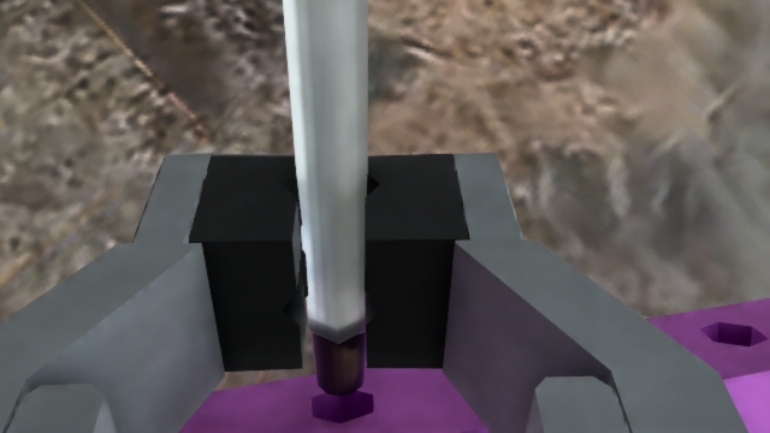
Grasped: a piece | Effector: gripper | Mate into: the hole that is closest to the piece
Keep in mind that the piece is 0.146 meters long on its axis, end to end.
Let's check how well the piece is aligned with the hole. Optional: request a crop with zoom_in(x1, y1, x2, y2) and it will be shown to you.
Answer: zoom_in(170, 73, 530, 433)
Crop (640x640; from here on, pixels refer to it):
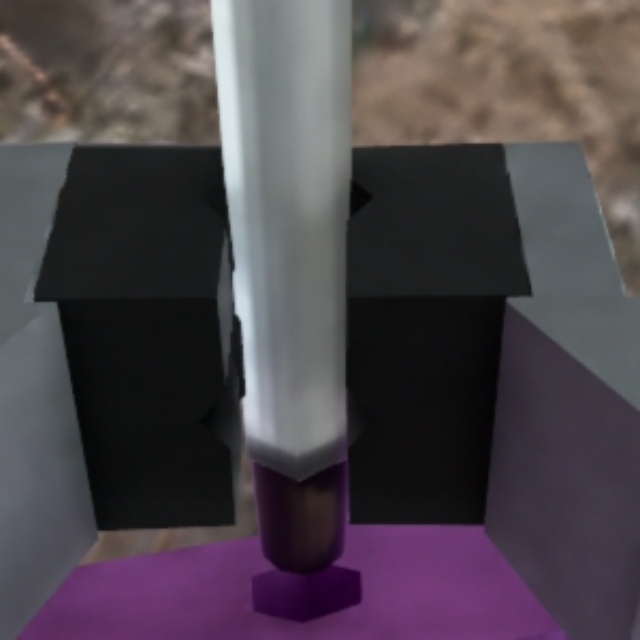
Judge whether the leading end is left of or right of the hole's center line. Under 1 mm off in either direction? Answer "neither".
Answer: neither
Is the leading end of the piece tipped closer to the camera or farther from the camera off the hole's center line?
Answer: farther
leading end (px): (303, 546)
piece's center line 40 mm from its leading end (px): (287, 120)
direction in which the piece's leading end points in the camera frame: [-0.02, 0.76, 0.66]
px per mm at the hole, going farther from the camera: 6.2
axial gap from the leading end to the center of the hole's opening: 4 mm
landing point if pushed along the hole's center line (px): (306, 588)
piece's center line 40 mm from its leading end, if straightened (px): (271, 22)
